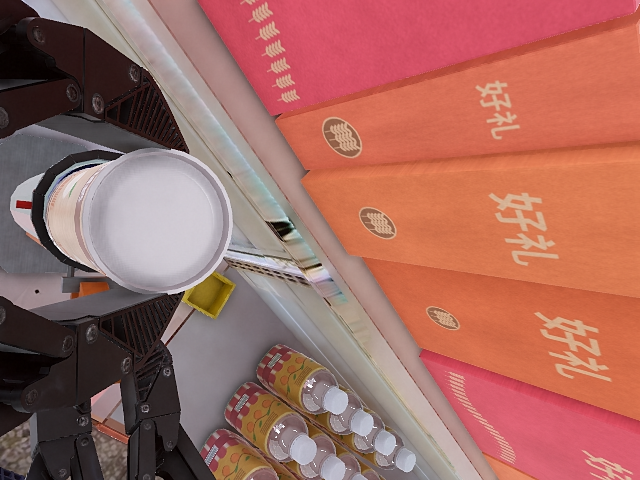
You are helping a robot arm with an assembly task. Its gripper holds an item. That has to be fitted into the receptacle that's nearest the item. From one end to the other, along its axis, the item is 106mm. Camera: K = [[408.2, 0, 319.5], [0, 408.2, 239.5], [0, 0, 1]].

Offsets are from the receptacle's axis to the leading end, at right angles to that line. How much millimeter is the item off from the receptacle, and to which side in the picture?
3.2 mm to the left

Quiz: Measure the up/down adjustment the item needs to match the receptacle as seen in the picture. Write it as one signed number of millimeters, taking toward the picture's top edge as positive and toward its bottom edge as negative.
+3.0 mm
